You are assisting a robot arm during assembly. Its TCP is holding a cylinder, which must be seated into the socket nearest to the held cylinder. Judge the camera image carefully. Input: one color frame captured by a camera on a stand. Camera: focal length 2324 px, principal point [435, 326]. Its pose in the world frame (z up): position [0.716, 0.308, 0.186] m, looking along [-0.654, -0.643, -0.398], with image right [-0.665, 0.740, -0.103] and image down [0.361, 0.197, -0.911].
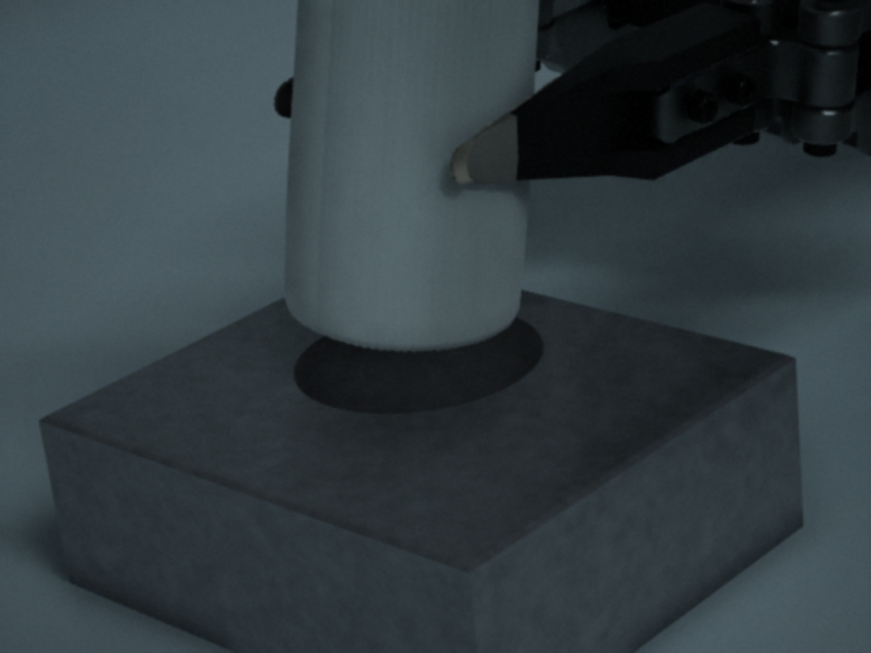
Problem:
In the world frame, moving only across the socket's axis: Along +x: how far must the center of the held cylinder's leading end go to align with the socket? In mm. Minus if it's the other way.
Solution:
-0.2

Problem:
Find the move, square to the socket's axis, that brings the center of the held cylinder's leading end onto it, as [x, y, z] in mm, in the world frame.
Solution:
[-0.2, 2.2, 0.0]

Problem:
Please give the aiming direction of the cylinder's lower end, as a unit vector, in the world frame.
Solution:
[0.11, -0.12, -0.99]

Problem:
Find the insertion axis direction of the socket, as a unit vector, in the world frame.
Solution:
[0.00, 0.00, -1.00]

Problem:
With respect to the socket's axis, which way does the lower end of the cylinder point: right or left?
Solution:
Left

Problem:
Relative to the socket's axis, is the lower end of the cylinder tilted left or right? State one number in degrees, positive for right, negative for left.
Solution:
-9.2

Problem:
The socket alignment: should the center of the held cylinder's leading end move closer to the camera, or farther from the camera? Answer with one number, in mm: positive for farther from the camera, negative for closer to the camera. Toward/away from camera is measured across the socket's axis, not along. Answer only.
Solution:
-1.4

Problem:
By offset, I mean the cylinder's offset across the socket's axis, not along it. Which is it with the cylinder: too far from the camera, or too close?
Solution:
Too far from the camera, 1.4 mm.
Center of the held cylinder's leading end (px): [402, 310]
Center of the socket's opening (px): [418, 357]
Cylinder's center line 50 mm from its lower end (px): [418, 11]
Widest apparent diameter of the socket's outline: 252 px
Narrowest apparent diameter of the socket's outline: 103 px
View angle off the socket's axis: 65.8 degrees
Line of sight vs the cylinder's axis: 67.0 degrees
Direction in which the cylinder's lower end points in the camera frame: [-0.06, 0.92, 0.40]

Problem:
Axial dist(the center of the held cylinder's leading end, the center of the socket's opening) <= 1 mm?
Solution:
No
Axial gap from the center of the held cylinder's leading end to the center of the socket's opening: 8.0 mm
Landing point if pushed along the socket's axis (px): [407, 355]
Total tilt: 9.2 degrees
